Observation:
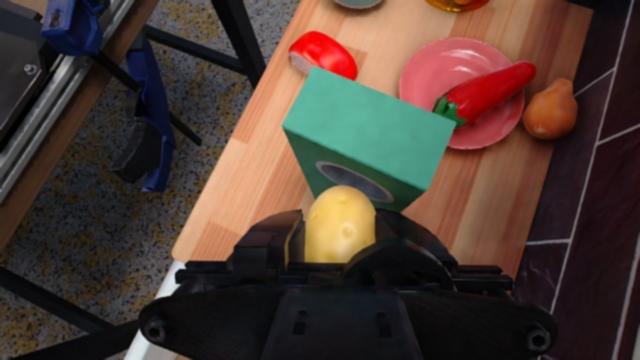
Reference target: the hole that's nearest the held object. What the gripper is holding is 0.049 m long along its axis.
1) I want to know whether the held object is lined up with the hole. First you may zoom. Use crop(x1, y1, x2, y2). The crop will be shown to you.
crop(240, 130, 410, 300)
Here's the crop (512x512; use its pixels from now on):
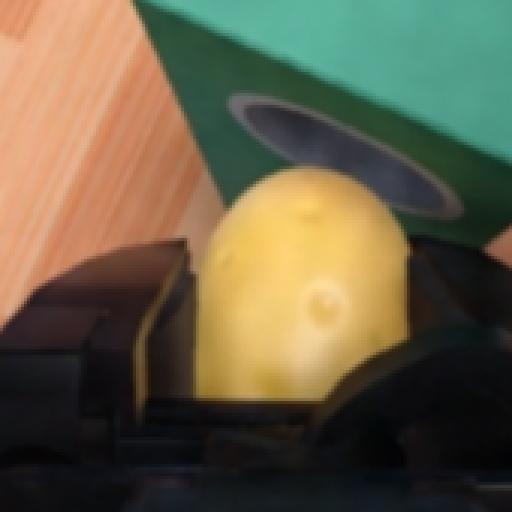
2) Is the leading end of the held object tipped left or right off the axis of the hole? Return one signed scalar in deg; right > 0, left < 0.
-22
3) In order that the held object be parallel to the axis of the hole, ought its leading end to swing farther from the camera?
No
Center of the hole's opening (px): (342, 159)
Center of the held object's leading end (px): (314, 169)
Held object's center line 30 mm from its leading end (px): (300, 379)
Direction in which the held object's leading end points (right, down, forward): [0.08, -0.97, 0.24]
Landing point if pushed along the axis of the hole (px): (322, 151)
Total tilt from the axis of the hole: 22 deg
